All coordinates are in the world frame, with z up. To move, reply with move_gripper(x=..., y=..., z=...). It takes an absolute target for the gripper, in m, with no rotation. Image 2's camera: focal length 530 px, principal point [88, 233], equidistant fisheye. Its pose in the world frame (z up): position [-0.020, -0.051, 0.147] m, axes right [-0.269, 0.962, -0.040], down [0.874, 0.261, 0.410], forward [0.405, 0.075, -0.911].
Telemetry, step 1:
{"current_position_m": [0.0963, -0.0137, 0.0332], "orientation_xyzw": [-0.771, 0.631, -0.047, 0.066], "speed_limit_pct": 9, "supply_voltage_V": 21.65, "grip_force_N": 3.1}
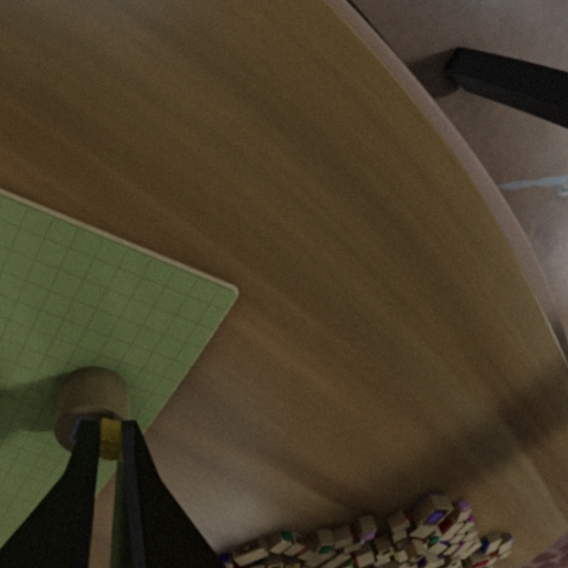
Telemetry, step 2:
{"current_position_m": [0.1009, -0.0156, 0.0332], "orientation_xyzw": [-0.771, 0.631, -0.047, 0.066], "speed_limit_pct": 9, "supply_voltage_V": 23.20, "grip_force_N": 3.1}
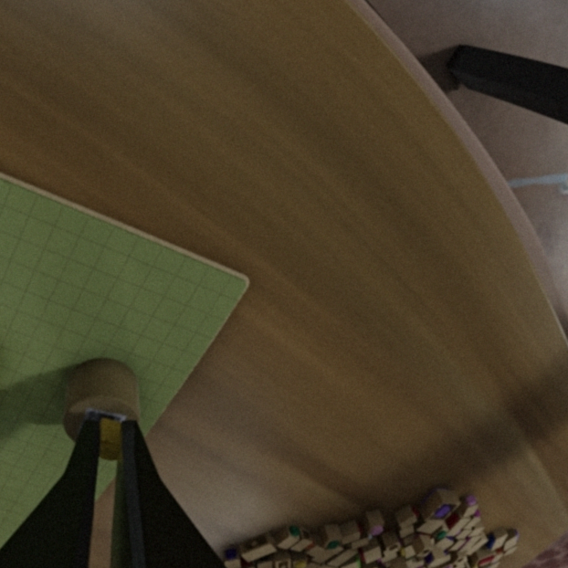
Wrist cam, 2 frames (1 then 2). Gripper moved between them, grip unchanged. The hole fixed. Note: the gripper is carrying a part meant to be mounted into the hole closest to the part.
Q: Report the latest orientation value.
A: [-0.771, 0.631, -0.047, 0.066]
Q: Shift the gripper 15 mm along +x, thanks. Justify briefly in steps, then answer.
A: Now at [0.1009, -0.0156, 0.0332]
Move by [0.0150, 0.0000, 0.0000]
x: 0.1009 + 0.0150 = 0.1159
y: -0.0156 + 0.0000 = -0.0156
z: 0.0332 + 0.0000 = 0.0332
Answer: move_gripper(x=0.1159, y=-0.0156, z=0.0332)
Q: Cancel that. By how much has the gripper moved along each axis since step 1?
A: [0.0046, -0.0019, 0.0000]
